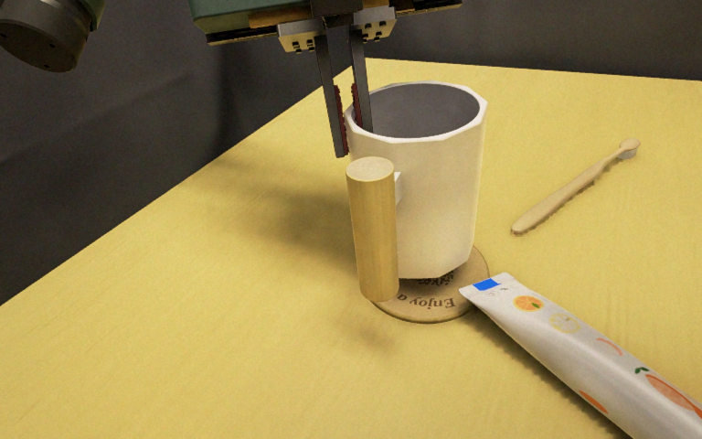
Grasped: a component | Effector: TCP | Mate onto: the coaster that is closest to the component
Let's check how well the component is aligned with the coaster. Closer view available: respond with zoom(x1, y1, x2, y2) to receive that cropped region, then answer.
zoom(280, 90, 600, 410)
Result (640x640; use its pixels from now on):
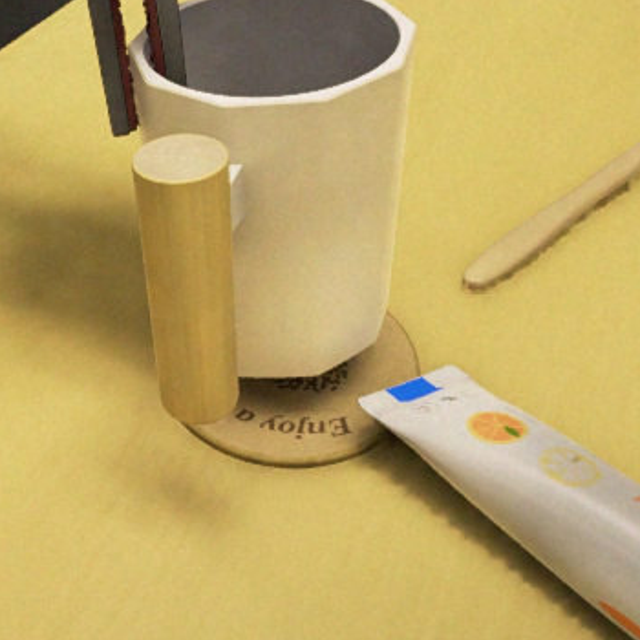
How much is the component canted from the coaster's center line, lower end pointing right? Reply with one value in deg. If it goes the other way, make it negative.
+1
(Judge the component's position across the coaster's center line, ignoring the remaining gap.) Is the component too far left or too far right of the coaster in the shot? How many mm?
Left, 4.9 mm
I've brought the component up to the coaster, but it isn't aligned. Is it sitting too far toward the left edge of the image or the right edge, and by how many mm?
The left edge, 4.9 mm
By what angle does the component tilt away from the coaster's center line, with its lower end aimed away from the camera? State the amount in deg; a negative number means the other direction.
+1
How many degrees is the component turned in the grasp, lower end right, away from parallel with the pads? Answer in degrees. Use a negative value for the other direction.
0
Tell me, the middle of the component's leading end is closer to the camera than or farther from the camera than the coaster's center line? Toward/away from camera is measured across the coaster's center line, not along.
Farther
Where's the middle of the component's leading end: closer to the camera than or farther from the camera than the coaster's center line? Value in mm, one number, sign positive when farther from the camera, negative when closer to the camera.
+6.8
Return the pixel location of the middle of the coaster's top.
(286, 356)
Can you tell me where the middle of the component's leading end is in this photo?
(273, 297)
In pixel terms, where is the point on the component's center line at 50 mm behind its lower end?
(271, 188)
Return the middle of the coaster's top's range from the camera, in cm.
32.1 cm
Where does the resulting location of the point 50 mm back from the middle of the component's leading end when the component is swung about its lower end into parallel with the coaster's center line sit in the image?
(273, 187)
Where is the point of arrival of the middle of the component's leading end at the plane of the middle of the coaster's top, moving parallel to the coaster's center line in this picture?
(273, 343)
